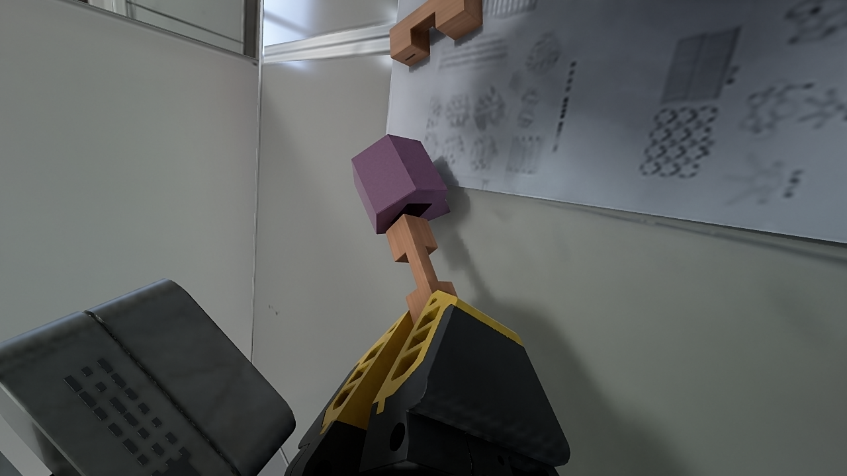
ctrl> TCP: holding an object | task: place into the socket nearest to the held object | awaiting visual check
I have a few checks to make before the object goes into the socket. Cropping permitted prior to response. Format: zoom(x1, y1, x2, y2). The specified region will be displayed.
zoom(320, 200, 480, 360)
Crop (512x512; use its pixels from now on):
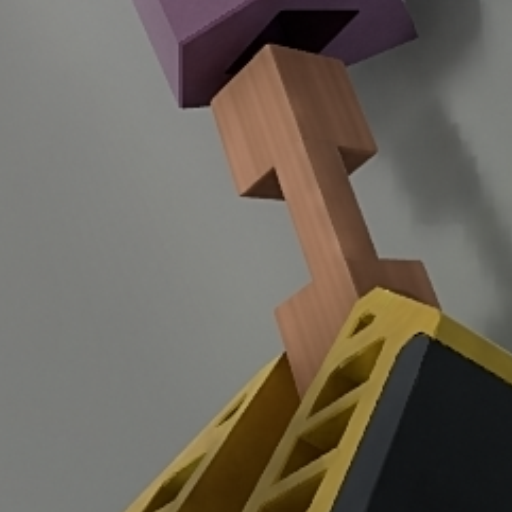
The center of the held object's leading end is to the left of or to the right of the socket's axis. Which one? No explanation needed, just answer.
left
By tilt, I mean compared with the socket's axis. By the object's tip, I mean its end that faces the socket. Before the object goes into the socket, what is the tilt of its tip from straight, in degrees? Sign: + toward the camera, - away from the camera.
-9°
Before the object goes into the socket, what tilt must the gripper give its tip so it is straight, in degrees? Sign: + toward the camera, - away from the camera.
+9°
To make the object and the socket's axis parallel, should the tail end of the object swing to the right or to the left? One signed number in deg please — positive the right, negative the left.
5
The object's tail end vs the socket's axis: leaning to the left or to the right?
left
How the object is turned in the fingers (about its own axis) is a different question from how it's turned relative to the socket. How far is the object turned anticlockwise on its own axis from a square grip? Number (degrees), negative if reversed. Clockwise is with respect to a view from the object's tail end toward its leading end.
1
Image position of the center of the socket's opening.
(292, 42)
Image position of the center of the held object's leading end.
(276, 79)
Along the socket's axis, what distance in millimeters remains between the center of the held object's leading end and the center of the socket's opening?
4.6 mm
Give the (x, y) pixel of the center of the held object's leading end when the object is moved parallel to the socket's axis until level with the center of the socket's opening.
(266, 59)
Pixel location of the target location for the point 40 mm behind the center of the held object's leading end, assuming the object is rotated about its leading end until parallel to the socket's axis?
(370, 275)
